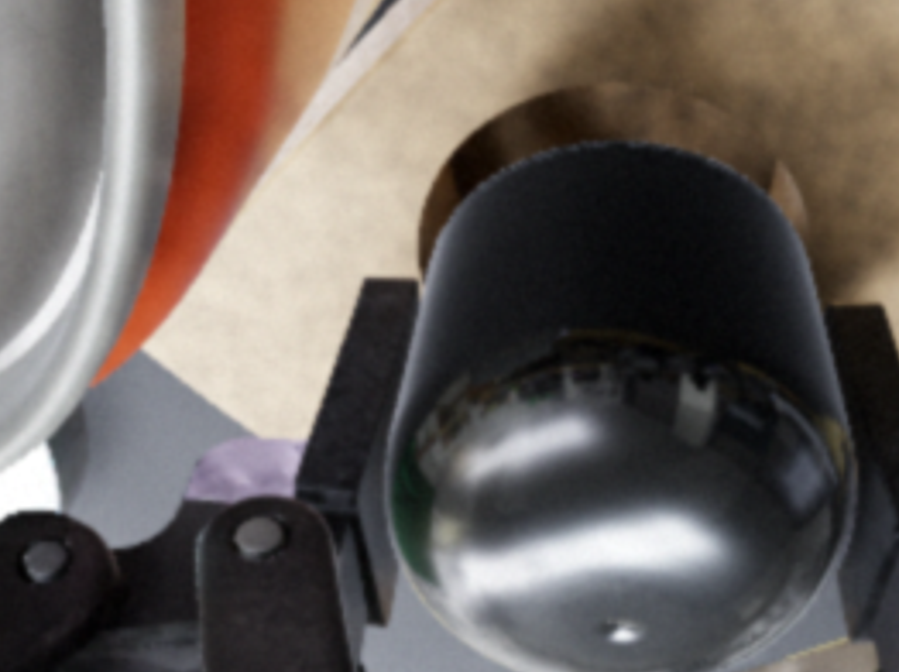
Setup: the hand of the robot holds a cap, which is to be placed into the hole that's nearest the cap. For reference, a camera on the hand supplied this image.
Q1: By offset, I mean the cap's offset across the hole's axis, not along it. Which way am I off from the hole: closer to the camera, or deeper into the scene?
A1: Deeper into the scene.

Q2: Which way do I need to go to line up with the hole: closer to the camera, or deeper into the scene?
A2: Closer to the camera.
